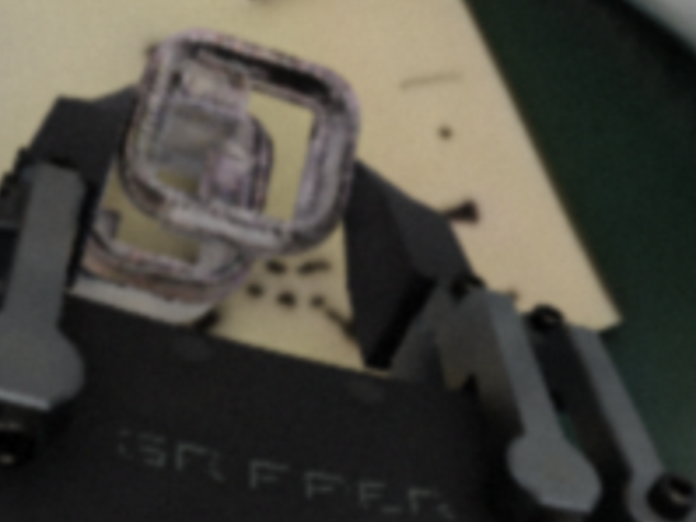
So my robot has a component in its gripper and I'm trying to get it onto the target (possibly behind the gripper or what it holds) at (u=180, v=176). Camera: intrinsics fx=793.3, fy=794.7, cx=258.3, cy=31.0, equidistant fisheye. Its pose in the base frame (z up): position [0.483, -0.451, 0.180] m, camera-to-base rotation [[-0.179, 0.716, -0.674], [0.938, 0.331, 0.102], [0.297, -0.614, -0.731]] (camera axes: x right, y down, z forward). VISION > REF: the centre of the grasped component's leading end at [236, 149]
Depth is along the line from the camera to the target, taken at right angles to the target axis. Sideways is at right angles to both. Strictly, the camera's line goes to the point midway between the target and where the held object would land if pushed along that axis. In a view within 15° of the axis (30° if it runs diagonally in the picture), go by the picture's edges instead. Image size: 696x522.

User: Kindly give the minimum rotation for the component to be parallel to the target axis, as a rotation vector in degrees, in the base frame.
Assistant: [0, -11, 0]

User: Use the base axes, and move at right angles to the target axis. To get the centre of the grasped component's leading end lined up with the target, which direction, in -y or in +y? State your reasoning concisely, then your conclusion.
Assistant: Move right ≈ -8.5 mm, along [0.18, 0.98, 0.00]
Move away from the camera ≈ -7.1 mm, along [-0.98, 0.18, 0.00]
y: -8.5 × 0.98 + -7.1 × 0.18 = -9.6 mm
So: -y

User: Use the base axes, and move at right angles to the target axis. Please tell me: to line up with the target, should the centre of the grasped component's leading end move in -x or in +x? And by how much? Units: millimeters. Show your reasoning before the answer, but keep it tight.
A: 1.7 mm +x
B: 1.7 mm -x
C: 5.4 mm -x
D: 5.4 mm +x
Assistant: Move right ≈ -8.5 mm, along [0.18, 0.98, 0.00]
Move away from the camera ≈ -7.1 mm, along [-0.98, 0.18, 0.00]
x: -8.5 × 0.18 + -7.1 × -0.98 = 5.4 mm
So: D

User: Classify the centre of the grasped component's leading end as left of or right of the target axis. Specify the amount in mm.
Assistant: 8.5 mm right

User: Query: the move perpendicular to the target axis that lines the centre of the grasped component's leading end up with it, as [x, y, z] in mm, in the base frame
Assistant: [5.5, -9.6, 0.0]

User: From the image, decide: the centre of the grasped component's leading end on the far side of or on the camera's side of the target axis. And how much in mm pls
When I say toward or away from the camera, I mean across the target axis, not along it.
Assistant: 7.1 mm to the far side

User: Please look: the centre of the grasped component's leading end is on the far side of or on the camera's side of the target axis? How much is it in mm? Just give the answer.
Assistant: 7.1 mm to the far side

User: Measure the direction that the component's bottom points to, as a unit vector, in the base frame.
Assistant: [-0.19, 0.00, -0.98]

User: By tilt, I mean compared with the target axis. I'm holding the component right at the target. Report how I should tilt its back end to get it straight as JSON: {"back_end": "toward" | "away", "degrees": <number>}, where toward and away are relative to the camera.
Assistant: {"back_end": "away", "degrees": 11}
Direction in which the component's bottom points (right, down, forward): [-0.25, 0.47, 0.85]
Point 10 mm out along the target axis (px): [190, 154]
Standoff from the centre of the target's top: 9.4 mm
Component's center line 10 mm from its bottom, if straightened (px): [249, 125]
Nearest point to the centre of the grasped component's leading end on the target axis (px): [190, 155]
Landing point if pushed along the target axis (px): [225, 169]
